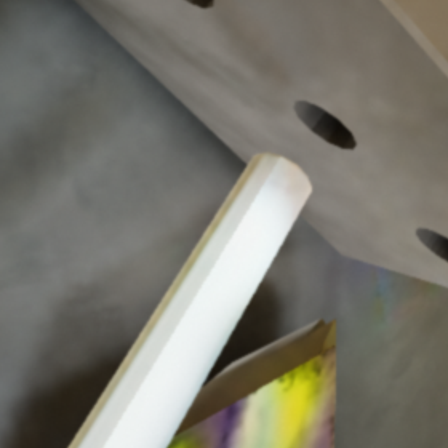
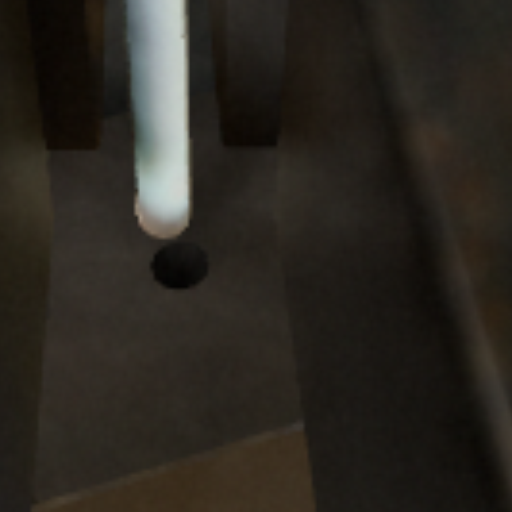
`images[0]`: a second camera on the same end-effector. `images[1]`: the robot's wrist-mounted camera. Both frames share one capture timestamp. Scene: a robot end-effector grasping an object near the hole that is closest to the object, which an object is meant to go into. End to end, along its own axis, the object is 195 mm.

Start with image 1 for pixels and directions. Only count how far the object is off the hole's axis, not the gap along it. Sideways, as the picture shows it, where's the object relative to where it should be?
Too far left
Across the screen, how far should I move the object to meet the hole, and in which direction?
0.6 mm to the right
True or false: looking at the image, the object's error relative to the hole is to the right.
False
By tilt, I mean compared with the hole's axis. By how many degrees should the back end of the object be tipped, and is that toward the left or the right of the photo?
5°, toward the left.
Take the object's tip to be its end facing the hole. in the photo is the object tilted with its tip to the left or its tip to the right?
left
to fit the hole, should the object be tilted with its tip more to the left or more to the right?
right
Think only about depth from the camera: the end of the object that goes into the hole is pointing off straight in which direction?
Away from the camera
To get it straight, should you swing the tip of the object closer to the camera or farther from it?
closer
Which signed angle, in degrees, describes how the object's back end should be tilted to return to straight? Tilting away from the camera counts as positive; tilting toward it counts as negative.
+13°
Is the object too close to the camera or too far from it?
Too far
